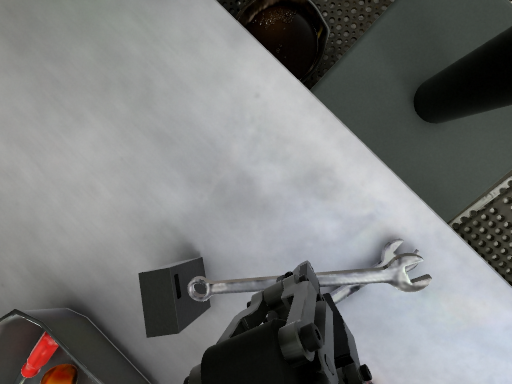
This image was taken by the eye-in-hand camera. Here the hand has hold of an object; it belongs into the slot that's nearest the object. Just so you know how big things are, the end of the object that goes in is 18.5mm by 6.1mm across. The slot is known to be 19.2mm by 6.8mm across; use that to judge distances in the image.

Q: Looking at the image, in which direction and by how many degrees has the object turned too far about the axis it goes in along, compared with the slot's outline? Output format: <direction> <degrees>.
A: counterclockwise 17.8
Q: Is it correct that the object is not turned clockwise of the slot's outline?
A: Yes
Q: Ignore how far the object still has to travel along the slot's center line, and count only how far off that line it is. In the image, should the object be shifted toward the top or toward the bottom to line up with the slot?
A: Toward the top
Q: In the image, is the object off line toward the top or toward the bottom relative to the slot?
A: Toward the bottom
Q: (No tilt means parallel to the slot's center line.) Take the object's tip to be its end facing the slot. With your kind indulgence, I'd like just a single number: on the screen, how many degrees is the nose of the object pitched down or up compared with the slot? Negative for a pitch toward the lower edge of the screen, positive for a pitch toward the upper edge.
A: +4.6°
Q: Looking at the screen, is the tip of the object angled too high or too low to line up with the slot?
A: Too high
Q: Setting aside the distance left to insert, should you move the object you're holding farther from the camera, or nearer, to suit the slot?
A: Farther
